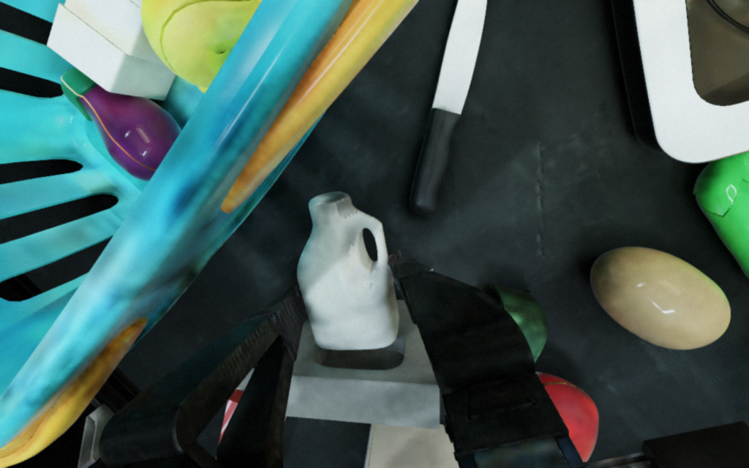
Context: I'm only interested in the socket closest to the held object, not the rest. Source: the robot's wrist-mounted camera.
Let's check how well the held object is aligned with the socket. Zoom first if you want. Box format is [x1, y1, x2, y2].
[220, 160, 490, 430]
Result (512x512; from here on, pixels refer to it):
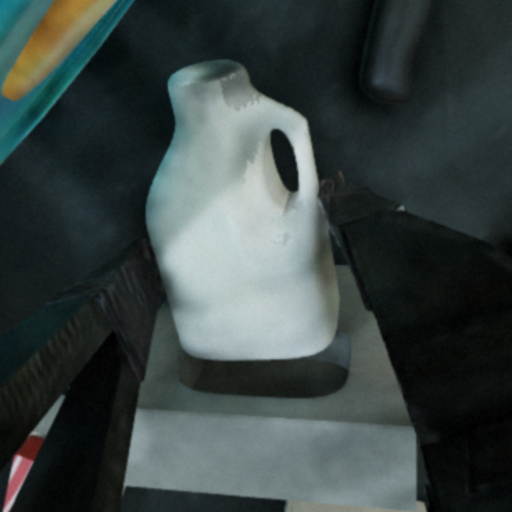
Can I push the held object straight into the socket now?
Not yet. Tilt the held object's back end 6.6° to the right and 6.9° away from the viewer, pivoting on its leading end. Shift the held object 5.3 mm toward the viewer. Then slide it straight in.
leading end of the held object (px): [263, 323]
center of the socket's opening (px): [267, 356]
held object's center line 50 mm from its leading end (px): [225, 155]
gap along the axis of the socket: 6.3 mm
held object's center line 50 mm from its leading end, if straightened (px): [249, 144]
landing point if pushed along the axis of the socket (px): [264, 344]
